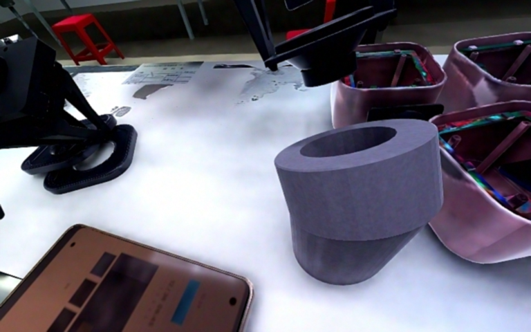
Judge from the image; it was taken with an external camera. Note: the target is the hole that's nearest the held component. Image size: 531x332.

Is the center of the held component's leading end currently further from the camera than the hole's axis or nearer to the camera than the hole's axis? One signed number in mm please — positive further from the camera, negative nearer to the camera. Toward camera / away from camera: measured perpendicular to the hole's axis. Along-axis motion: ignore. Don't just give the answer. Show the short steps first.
Leading end at (330, 77), hole at (344, 140)
Gap along the axis ≈ 30.1 mm
Pushed straight in, it lands at (341, 131)
Its miss has a component of 9.0 px further from the camera
Scale that way ≈ 0.43 px/mm
Offset = 9.0 / 0.43 = 20.9 mm
So: 20.9

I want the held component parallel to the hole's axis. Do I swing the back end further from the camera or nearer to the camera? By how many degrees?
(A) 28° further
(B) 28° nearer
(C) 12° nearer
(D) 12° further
D

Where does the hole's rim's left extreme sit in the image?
(299, 150)

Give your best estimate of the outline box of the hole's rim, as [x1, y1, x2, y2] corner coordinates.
[299, 126, 397, 157]

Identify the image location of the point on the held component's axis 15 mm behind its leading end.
(323, 47)

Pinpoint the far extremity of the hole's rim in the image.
(342, 131)

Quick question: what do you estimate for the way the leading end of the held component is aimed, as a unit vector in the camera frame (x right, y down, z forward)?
[0.35, 0.83, 0.44]
